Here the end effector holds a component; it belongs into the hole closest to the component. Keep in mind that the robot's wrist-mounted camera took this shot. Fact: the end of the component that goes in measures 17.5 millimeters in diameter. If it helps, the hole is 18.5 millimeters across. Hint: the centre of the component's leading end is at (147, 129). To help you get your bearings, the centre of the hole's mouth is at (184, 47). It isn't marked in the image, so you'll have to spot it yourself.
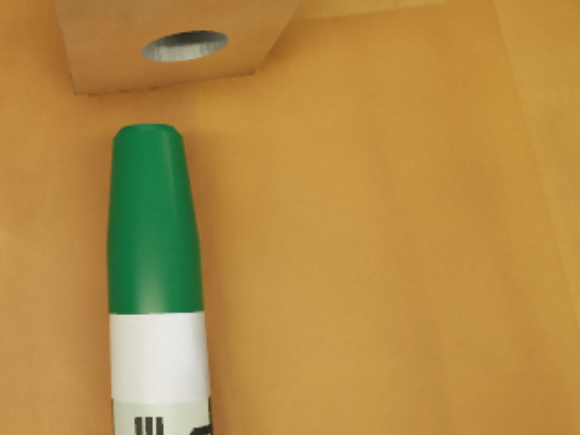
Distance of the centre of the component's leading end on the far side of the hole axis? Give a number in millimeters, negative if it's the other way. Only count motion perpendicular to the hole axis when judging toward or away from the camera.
-5
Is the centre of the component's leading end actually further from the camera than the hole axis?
no
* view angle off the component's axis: 77.8°
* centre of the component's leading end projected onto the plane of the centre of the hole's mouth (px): (136, 45)
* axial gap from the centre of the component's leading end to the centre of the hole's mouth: 18 mm
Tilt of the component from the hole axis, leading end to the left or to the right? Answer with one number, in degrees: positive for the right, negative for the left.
5.8
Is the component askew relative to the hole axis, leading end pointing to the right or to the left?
right
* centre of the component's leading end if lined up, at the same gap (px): (197, 128)
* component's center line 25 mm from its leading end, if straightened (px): (165, 260)
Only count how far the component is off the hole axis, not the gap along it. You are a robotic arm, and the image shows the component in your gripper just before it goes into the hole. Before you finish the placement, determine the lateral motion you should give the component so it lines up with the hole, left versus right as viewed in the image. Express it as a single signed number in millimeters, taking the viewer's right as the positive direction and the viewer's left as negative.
+10 mm
